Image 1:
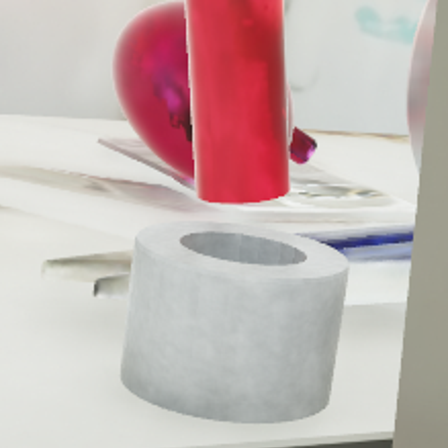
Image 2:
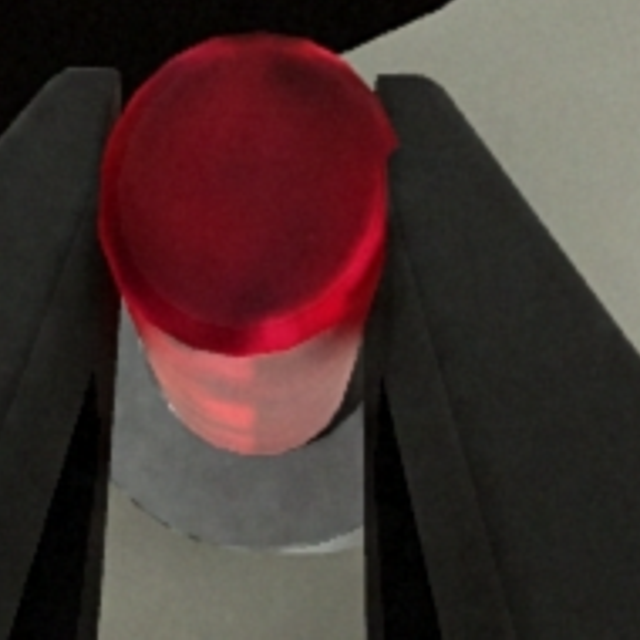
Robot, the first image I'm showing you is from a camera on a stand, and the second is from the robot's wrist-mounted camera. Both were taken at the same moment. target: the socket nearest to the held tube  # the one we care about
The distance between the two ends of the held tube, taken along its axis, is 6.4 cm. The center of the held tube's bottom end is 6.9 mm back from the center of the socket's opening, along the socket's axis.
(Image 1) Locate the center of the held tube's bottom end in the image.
(243, 196)
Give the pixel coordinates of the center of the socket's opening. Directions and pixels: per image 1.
(243, 248)
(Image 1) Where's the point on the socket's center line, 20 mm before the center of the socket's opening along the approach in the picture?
(261, 109)
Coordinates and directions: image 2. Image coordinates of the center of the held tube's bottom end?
(252, 361)
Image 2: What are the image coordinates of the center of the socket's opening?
(258, 326)
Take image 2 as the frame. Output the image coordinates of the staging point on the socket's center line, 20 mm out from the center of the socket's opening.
(206, 297)
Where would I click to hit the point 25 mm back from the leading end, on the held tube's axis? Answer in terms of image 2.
(233, 309)
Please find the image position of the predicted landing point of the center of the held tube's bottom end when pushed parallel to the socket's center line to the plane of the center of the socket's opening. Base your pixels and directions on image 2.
(269, 369)
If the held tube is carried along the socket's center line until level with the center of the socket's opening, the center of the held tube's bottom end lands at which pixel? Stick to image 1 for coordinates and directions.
(237, 242)
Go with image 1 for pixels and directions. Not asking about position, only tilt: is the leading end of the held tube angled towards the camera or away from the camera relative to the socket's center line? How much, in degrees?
3° away
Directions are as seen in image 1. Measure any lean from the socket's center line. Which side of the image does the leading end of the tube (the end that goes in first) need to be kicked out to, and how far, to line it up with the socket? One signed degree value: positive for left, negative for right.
7°
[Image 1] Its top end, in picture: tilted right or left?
left
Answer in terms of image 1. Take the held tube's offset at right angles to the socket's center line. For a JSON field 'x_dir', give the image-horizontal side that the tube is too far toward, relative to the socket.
left
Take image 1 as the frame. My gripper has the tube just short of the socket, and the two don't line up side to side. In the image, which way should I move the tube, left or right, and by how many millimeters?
Right, 1.0 mm
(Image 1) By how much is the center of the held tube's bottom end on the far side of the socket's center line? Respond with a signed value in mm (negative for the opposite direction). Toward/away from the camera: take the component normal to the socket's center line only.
2.9
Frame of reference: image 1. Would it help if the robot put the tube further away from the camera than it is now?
No
